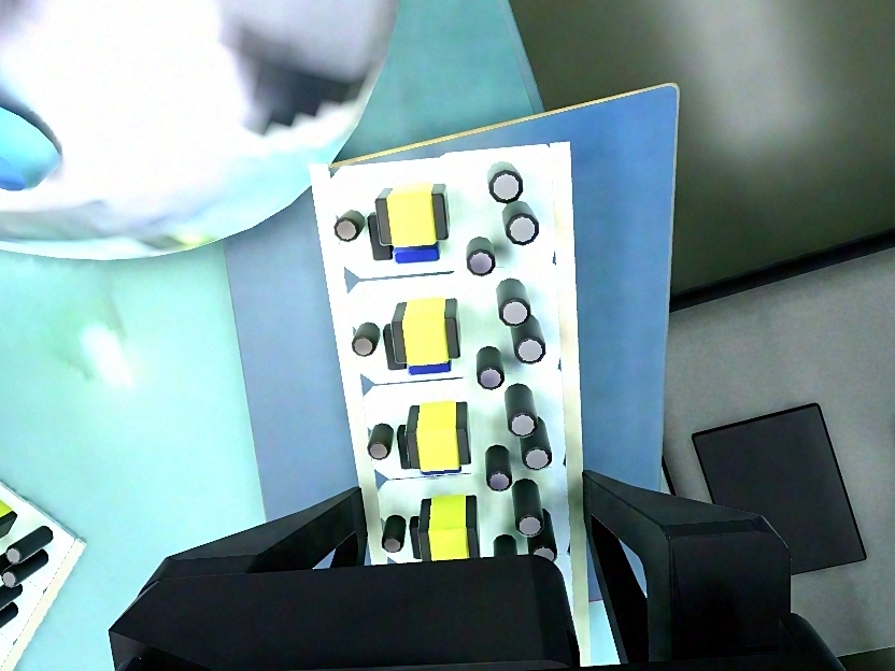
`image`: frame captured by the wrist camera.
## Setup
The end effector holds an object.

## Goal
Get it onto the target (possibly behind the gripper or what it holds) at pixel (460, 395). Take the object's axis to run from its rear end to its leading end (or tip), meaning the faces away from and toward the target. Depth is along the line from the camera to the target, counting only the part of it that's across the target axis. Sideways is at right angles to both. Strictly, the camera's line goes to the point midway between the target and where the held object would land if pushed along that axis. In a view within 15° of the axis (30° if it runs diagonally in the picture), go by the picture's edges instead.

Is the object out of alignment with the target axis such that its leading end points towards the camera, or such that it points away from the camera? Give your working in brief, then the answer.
Leading end at [471, 476]
10 mm back along its center line: [471, 498]
If it were straight, that would be at [465, 493]
The difference has a component of 3.3 px away from the camera
At about 3.42 px/mm, that's 3.3 / 3.42 = 1.0 mm
Its rear end leans asin(1.0 / 10) = 6° that way, so its leading end points towards the camera
=> towards
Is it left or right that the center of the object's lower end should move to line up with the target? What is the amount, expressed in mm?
left, 12.8 mm
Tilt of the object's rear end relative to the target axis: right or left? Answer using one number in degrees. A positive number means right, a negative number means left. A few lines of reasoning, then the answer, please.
Leading end at [471, 476]
10 mm back along its center line: [471, 498]
If it were straight, that would be at [465, 493]
The difference has a component of 7.8 px right
At about 3.73 px/mm, that's 7.8 / 3.73 = 2.1 mm
Its rear end leans asin(2.1 / 10) = 12° that way, so its leading end points left
=> 12
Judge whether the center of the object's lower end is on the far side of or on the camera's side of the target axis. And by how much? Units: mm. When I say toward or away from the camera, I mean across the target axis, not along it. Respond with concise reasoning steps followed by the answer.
Leading end at [471, 476], target at [460, 395]
Gap along the axis ≈ 35.8 mm
Pushed straight on, it lands at [486, 428]
Its miss has a component of 18.9 px away from the camera
Scale that way ≈ 2.76 px/mm
Offset = 18.9 / 2.76 = 6.8 mm
=> far side, 6.8 mm
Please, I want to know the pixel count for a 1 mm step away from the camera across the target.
2.8
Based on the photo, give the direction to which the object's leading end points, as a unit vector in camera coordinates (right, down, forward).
[0.00, -0.28, 0.96]
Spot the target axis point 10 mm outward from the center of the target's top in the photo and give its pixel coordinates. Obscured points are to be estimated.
[454, 405]
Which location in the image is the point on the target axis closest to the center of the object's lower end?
[438, 436]
